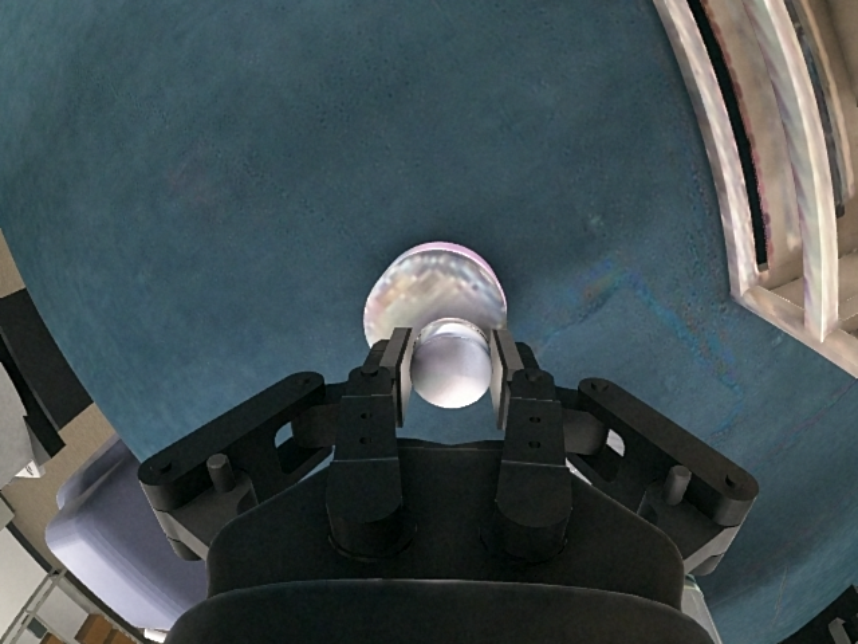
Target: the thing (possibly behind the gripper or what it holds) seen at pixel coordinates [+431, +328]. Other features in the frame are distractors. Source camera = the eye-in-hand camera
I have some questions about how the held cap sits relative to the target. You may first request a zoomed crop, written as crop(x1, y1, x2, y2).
crop(330, 180, 630, 480)
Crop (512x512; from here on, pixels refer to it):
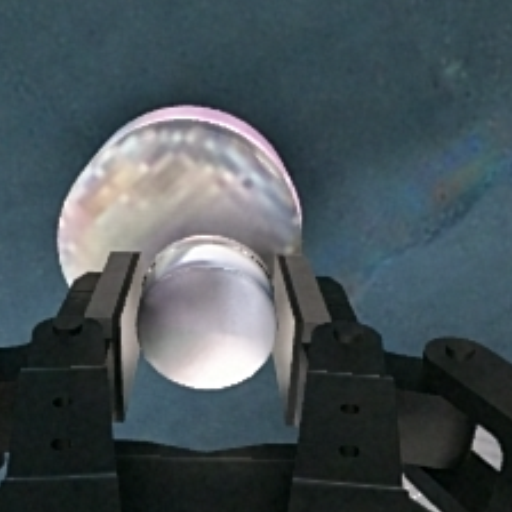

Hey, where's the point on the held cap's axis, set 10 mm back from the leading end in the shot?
(207, 311)

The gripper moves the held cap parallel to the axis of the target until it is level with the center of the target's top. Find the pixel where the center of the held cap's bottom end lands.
(208, 279)

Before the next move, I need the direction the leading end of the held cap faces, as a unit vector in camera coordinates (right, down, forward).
[0.07, -0.35, 0.93]

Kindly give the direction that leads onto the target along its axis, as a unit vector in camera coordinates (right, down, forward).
[0.06, -0.36, 0.93]

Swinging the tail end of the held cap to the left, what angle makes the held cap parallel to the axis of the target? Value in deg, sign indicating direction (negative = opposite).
-0.3

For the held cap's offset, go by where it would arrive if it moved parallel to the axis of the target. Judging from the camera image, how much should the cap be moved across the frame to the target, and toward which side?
8.7 mm toward the left

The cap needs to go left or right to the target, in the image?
Left

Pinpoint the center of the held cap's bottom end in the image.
(207, 292)

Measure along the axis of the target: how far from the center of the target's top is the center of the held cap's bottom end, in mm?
7.8 mm

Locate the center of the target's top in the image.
(174, 253)

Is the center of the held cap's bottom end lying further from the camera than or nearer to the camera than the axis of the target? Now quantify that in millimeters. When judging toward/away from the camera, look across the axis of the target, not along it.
5.9 mm further

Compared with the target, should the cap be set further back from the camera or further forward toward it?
Further forward

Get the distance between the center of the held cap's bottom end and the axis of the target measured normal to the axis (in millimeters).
10.5
